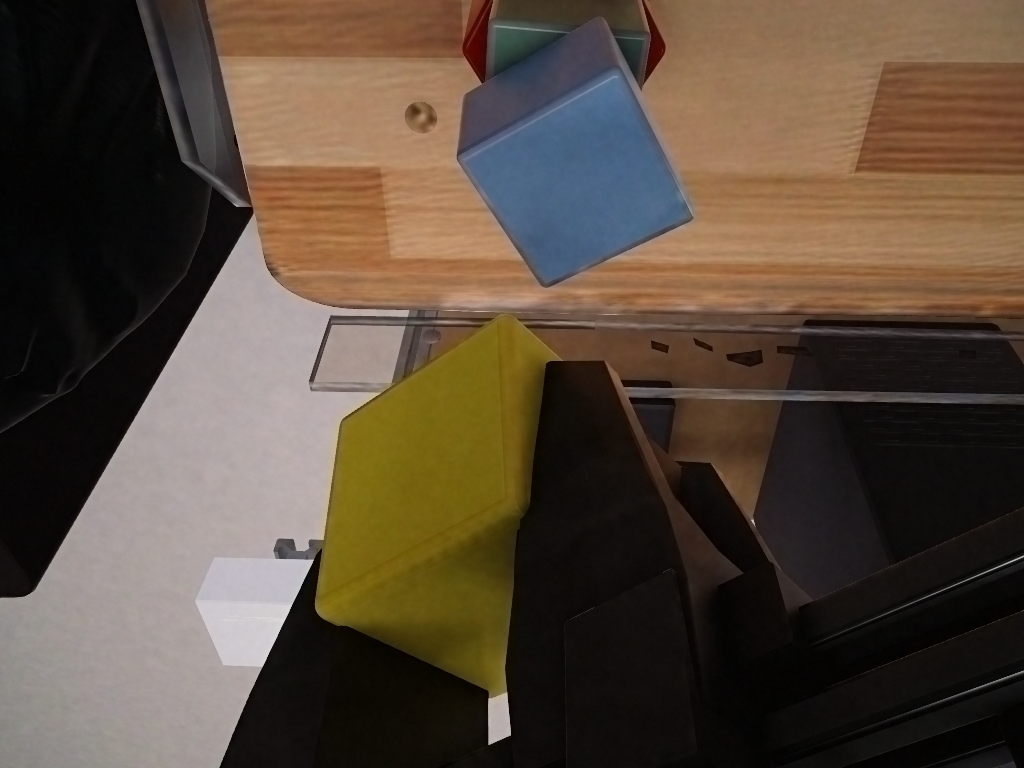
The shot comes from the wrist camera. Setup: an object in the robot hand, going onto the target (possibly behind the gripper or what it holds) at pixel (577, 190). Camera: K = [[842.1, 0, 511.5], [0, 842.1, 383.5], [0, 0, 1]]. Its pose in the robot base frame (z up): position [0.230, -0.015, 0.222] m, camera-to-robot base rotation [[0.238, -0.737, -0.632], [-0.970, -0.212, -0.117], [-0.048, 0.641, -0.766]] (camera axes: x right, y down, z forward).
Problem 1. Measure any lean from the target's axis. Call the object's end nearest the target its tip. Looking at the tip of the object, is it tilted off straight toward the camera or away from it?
Toward
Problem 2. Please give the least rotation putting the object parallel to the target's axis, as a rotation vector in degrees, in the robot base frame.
[-6, 4, 0]
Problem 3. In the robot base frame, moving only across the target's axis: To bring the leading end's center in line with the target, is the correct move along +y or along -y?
-y
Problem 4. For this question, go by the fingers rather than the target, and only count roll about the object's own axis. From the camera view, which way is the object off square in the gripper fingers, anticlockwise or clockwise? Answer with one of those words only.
clockwise
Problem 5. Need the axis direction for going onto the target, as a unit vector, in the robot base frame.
[0.00, 0.00, -1.00]
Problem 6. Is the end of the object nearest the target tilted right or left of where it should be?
left
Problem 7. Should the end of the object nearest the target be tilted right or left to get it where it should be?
right
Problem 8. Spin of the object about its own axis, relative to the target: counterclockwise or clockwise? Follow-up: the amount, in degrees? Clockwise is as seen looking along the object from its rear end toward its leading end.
9° counterclockwise
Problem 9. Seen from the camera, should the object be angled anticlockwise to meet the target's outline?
No
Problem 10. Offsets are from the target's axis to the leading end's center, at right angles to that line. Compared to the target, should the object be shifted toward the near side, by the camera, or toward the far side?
Toward the near side, 12.9 mm.
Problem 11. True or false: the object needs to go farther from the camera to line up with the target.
False
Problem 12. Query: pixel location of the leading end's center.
[494, 423]
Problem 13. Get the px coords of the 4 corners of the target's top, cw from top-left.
[452, 158], [619, 65], [698, 221], [543, 293]
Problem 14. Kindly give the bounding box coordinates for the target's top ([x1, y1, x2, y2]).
[452, 65, 698, 293]
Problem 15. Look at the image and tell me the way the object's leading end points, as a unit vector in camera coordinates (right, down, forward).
[-0.03, -0.71, 0.71]
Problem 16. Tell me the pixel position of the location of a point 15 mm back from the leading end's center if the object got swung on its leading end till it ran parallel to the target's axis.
[485, 508]
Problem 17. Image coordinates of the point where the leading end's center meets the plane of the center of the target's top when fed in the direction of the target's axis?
[509, 256]
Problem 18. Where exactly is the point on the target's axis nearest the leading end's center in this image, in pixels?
[581, 350]
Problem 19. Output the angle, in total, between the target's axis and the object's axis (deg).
7
